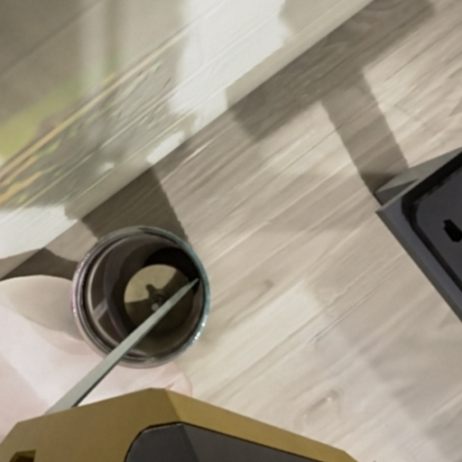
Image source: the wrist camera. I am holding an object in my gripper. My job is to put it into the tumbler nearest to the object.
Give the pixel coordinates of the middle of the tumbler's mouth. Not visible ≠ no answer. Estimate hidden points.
[139, 296]

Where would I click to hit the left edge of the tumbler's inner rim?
[73, 296]

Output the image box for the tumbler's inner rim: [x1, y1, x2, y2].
[73, 230, 206, 365]

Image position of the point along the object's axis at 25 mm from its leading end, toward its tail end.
[186, 287]

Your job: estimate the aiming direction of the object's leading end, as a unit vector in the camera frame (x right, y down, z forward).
[0.07, 0.08, 0.99]

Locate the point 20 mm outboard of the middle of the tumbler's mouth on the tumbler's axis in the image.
[133, 300]

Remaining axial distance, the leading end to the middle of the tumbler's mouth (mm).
Unclear from nearly end-on: probably 0 to 11 mm. A look from the side would settle it.

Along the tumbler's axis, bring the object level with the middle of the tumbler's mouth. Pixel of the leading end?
[191, 282]

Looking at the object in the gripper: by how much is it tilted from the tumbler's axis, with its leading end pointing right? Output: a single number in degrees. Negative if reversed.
1

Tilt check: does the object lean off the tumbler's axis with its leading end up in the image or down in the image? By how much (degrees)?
0°

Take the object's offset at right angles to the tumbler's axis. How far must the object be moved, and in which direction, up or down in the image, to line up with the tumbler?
9.5 mm down

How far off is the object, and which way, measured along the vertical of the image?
9.5 mm toward the top

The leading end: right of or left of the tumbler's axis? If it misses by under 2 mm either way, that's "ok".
right
